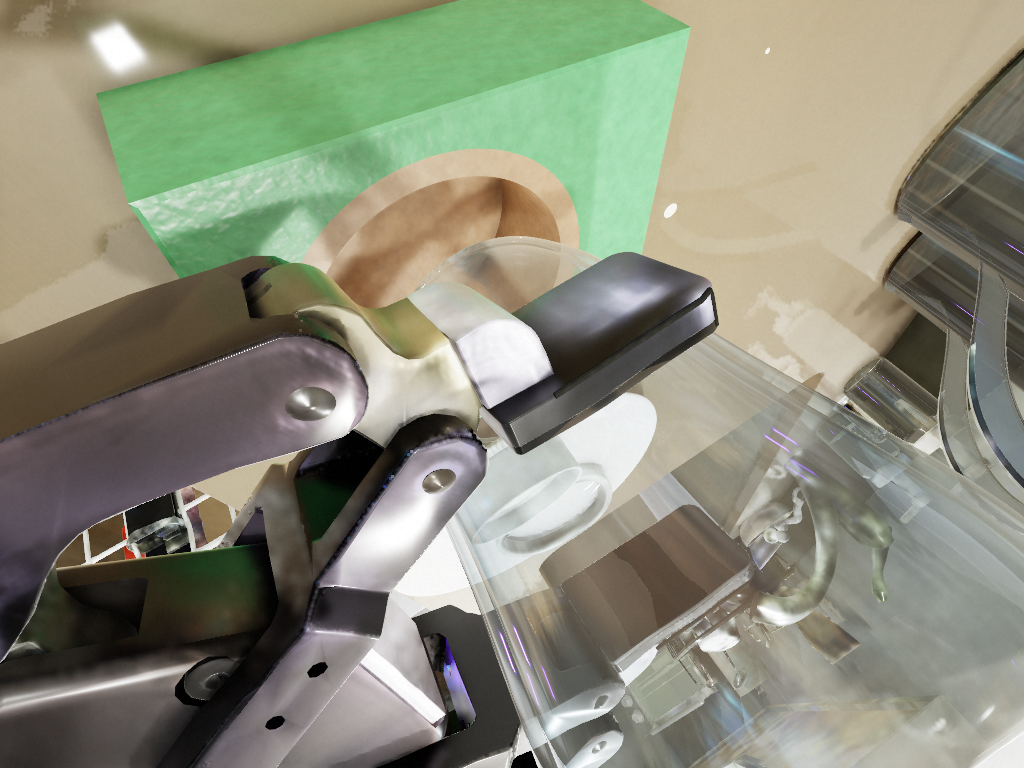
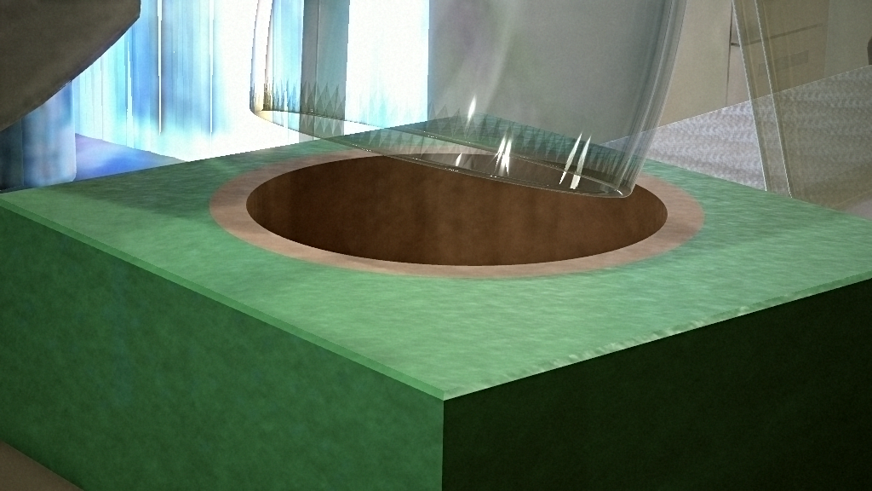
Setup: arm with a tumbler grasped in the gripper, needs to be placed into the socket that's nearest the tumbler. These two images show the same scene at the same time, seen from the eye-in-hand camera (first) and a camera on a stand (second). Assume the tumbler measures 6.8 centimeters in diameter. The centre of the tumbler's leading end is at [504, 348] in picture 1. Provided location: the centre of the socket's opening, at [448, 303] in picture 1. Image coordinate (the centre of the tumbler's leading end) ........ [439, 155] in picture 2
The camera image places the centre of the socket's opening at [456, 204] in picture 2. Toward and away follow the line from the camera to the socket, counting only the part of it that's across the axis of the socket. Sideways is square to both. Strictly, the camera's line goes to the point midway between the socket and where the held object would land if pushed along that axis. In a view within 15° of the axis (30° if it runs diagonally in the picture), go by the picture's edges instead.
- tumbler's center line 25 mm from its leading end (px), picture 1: [542, 393]
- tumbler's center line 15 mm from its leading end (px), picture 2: [459, 65]
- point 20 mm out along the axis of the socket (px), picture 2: [459, 88]
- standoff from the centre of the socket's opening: 12 mm
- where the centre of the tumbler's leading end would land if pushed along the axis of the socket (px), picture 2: [437, 228]
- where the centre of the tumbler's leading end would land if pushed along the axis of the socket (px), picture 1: [482, 320]
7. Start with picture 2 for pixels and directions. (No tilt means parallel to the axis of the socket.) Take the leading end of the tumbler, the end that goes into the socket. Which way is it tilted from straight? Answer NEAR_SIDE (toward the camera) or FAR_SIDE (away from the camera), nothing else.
NEAR_SIDE
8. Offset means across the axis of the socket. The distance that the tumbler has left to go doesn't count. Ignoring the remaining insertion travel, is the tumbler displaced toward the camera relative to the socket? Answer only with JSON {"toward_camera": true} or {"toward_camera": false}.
{"toward_camera": true}
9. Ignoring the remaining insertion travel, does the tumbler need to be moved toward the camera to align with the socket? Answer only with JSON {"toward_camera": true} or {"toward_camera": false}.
{"toward_camera": false}
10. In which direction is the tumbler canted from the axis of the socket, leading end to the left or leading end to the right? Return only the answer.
left
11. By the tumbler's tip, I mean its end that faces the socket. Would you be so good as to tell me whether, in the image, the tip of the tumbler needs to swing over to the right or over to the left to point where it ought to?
It needs to swing 11° over to the right.
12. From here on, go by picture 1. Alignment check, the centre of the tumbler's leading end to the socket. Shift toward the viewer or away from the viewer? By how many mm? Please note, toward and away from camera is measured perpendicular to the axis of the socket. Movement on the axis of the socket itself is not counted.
15 mm toward
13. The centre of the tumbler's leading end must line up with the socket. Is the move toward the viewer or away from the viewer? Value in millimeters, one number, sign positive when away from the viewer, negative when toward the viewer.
-15
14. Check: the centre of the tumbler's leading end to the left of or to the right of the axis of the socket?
right
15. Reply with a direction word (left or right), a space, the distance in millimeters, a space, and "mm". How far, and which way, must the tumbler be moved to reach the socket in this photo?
left 5 mm
